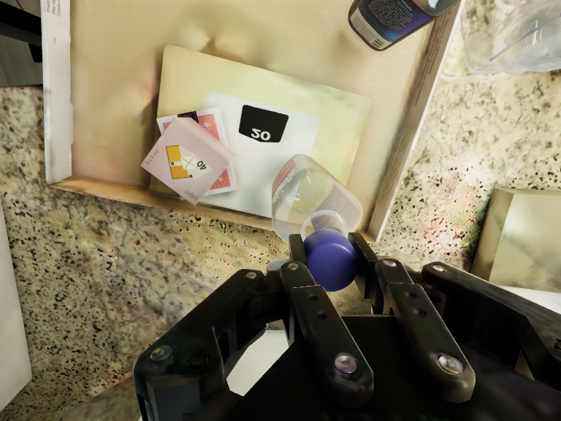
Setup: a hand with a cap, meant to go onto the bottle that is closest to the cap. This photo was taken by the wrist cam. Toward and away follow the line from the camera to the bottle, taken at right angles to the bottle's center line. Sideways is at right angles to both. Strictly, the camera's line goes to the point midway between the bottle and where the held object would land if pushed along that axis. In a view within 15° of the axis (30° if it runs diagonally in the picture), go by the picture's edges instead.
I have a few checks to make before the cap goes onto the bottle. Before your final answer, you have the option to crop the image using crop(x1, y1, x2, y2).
crop(290, 200, 390, 300)
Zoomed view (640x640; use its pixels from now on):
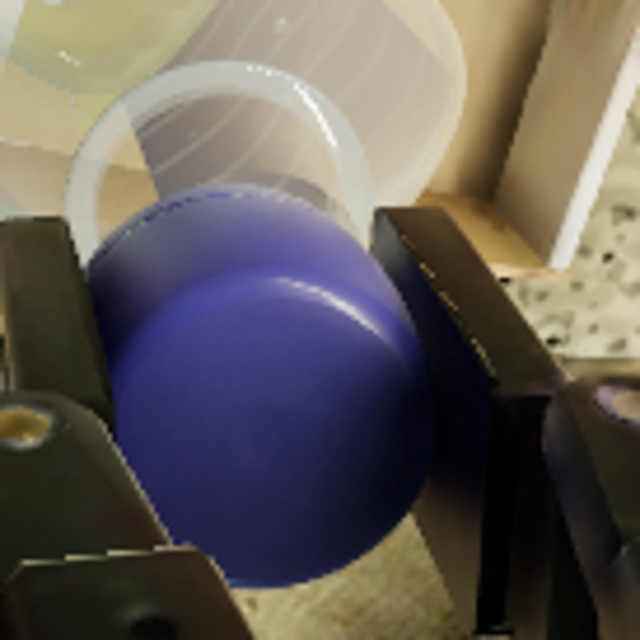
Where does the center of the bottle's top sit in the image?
[250, 281]
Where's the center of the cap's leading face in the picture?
[221, 330]
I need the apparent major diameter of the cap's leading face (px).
319 px
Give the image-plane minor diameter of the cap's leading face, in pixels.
291 px
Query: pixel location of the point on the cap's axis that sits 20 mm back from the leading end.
[262, 431]
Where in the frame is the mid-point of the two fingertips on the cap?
[217, 305]
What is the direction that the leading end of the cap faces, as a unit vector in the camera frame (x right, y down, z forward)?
[-0.01, -0.27, 0.96]
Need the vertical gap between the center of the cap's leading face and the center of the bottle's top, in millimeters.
11.2 mm
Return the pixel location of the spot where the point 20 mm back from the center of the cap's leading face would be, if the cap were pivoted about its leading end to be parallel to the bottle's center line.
[265, 440]
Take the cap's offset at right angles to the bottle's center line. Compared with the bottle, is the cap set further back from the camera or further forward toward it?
Further forward
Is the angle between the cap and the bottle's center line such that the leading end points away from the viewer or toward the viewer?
away
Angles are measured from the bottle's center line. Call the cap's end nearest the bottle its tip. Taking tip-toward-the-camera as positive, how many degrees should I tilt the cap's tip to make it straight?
2 degrees
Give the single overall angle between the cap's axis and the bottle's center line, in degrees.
2°
